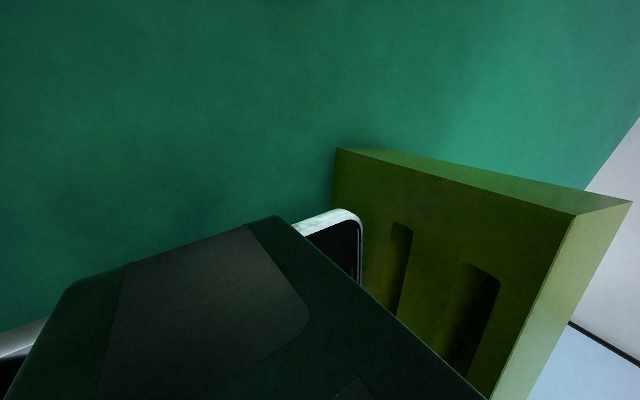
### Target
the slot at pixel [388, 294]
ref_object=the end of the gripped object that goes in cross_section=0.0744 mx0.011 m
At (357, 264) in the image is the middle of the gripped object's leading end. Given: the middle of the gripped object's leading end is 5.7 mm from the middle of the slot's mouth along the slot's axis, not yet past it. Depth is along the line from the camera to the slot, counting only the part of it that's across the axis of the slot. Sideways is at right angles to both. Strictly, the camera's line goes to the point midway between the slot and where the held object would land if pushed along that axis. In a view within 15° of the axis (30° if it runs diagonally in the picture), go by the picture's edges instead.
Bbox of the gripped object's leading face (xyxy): [351, 216, 364, 305]
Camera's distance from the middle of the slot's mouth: 13.0 cm
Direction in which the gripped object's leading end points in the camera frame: [0.83, -0.27, 0.48]
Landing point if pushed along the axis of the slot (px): (365, 262)
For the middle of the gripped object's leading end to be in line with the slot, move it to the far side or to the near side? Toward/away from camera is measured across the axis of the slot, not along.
Near side
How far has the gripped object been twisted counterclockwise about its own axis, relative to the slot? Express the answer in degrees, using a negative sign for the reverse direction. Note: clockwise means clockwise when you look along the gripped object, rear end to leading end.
-1
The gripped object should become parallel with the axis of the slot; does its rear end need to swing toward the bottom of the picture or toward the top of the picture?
Up
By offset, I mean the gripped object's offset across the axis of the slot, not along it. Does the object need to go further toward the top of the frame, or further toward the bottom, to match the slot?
Further toward the bottom
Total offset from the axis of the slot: 21.4 mm
